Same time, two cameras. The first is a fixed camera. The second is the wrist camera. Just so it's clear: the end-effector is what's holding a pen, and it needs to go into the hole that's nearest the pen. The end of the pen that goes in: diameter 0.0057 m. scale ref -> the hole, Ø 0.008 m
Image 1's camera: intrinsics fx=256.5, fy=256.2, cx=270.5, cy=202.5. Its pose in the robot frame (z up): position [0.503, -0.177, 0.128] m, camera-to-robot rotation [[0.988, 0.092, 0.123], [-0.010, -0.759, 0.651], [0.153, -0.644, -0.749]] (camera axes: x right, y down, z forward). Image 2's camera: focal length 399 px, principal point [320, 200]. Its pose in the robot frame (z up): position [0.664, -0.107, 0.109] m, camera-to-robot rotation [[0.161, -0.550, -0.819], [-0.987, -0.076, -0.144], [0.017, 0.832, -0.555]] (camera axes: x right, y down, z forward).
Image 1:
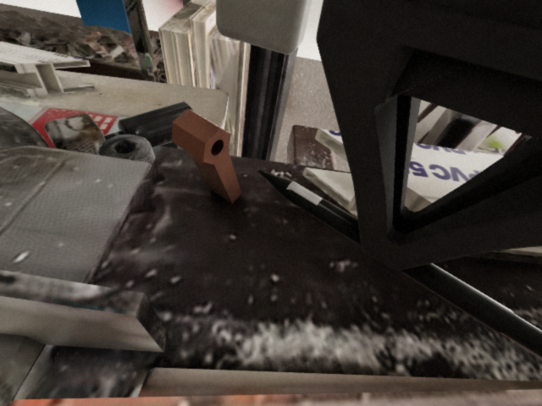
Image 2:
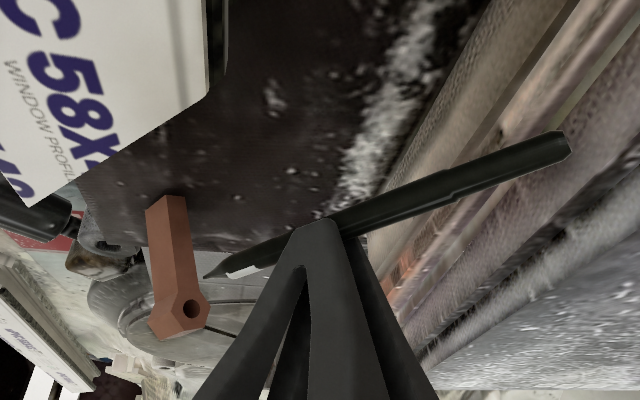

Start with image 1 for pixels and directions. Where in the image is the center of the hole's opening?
[217, 147]
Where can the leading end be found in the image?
[258, 171]
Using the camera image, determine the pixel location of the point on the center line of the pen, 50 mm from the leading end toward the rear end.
[353, 229]
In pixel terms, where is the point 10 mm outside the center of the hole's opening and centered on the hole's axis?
[234, 158]
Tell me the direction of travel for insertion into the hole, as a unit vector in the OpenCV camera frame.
[-0.80, -0.53, 0.29]
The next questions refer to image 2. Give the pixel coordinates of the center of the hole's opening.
[191, 308]
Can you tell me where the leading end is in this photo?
[204, 277]
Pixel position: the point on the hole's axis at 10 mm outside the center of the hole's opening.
[204, 303]
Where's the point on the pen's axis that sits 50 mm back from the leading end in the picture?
[294, 243]
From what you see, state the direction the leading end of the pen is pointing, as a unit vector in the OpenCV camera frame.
[-0.75, 0.33, 0.57]
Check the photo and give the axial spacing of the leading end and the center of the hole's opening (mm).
19.5 mm
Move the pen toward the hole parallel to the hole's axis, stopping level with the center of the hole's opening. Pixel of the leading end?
[178, 290]
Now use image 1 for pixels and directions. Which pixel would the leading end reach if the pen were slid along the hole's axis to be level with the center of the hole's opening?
[227, 151]
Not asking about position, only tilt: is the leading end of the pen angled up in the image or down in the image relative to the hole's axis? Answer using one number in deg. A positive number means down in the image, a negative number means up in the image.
1
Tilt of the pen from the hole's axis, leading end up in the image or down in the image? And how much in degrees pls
down, 1°
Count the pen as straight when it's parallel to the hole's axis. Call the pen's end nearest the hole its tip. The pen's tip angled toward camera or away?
away
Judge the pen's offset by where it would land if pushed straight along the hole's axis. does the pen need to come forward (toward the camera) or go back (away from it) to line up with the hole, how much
forward, 9.5 mm
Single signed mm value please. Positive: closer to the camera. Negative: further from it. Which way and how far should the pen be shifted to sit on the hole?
9.5
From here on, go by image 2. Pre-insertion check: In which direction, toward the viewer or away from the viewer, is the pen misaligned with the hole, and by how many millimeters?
Toward the viewer, 2.1 mm
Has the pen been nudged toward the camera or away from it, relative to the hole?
Toward it
